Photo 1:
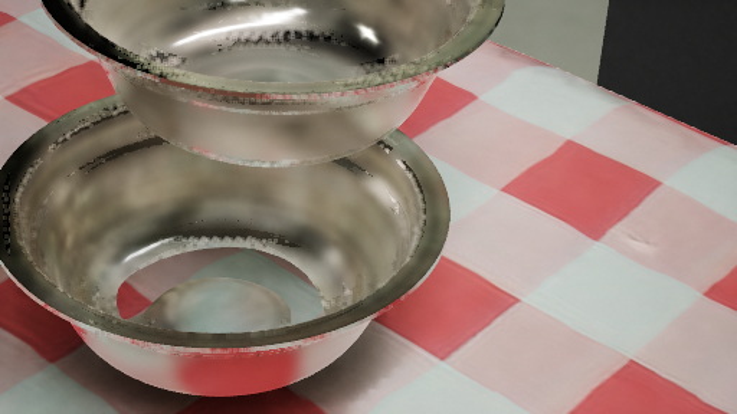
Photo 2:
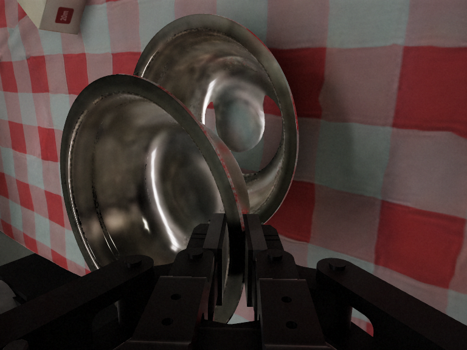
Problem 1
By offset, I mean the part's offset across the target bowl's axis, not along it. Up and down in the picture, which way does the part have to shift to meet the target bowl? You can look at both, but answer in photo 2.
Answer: Up

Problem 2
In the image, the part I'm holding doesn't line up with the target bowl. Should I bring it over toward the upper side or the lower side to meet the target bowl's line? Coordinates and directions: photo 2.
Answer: upper
